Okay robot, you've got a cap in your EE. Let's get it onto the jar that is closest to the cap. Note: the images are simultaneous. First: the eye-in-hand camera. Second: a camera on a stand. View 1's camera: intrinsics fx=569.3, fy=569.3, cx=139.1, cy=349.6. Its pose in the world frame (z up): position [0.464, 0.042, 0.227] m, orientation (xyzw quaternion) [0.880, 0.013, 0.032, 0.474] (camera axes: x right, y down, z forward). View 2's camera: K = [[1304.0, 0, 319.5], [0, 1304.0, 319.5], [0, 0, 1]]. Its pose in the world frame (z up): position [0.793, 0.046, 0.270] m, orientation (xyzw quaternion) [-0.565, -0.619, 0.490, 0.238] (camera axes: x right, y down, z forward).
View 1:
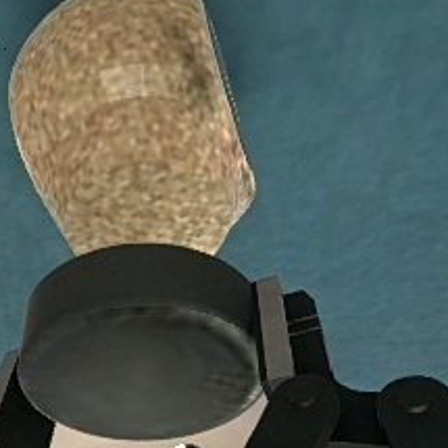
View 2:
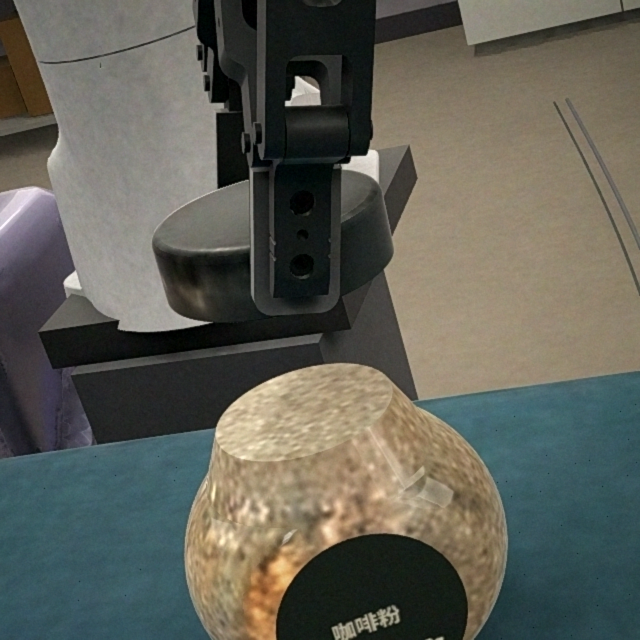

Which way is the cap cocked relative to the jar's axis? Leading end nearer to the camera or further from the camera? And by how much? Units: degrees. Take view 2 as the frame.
nearer, 1.0°
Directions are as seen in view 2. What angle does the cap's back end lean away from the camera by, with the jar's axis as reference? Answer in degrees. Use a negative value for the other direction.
1.0
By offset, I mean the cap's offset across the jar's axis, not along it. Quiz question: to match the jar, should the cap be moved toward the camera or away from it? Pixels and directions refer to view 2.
Toward it
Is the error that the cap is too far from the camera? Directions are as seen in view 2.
Yes
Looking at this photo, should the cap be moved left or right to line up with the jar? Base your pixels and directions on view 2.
It should be moved left.
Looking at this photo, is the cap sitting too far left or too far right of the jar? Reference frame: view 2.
It's sitting too far right.
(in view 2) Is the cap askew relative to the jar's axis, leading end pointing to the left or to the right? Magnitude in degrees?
left, 2.8°
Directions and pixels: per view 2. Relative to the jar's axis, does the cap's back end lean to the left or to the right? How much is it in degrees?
right, 2.8°
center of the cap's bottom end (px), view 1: x=143, y=328
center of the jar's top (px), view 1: x=147, y=228
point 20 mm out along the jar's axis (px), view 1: x=150, y=275
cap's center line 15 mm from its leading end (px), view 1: x=144, y=373
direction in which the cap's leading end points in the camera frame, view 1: [-0.01, -0.81, 0.58]
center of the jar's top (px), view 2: x=303, y=409
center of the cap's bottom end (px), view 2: x=280, y=271
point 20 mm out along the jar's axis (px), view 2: x=285, y=350
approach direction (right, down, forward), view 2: [0.26, 0.88, 0.41]
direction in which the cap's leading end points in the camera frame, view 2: [0.21, 0.90, 0.39]
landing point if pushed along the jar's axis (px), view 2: x=320, y=402
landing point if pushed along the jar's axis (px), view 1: x=137, y=218
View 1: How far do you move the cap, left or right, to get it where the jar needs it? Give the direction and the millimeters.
3 mm right
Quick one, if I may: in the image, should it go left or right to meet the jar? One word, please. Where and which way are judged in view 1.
right
